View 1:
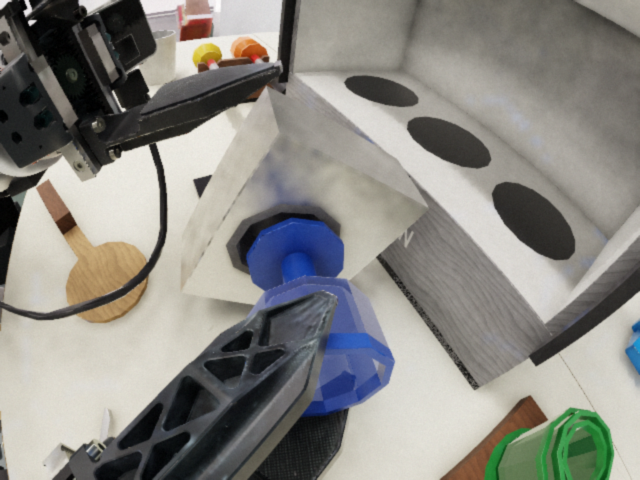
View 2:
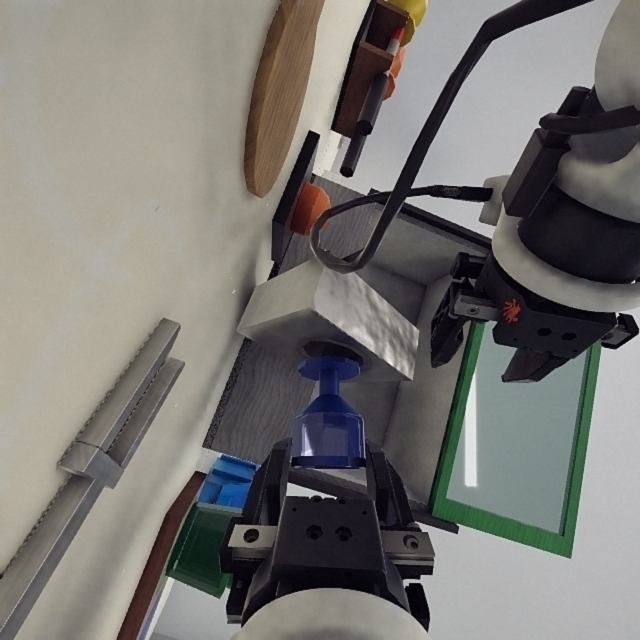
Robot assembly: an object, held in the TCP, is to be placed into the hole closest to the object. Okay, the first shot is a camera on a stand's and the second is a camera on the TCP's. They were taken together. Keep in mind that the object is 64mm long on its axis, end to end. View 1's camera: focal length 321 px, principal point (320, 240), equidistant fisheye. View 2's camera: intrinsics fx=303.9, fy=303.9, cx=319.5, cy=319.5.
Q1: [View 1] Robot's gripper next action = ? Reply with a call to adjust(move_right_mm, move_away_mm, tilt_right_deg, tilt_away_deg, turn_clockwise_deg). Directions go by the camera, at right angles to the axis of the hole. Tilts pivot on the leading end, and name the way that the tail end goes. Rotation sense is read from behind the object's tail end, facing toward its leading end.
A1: adjust(-3.5, -0.5, 1, 14, 0)

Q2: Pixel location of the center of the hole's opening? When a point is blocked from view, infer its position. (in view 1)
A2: (285, 246)

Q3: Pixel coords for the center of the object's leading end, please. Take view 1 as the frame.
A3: (295, 259)

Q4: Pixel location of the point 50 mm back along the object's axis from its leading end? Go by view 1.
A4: (316, 352)

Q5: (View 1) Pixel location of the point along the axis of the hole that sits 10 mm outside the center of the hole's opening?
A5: (289, 264)

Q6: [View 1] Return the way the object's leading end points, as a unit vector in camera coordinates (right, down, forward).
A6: [-0.19, -0.58, 0.79]

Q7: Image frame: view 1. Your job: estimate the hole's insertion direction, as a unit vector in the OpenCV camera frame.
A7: [-0.24, -0.76, 0.61]

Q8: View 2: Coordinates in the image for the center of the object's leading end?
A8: (329, 367)

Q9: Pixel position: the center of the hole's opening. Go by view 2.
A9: (333, 355)

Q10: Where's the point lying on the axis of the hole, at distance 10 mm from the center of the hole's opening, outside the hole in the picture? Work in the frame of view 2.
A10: (329, 368)

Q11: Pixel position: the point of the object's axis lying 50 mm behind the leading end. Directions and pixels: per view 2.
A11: (329, 442)

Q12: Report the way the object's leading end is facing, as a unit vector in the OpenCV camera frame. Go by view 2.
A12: [0.02, -0.88, 0.47]

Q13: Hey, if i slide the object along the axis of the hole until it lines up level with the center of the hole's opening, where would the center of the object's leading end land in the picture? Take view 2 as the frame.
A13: (331, 357)

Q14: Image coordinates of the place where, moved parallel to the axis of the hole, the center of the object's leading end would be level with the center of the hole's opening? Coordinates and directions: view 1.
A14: (292, 245)

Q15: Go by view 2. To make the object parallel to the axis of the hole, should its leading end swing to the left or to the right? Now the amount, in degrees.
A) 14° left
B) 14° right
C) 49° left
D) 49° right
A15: B

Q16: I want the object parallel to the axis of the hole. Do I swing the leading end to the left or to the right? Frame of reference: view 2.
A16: right
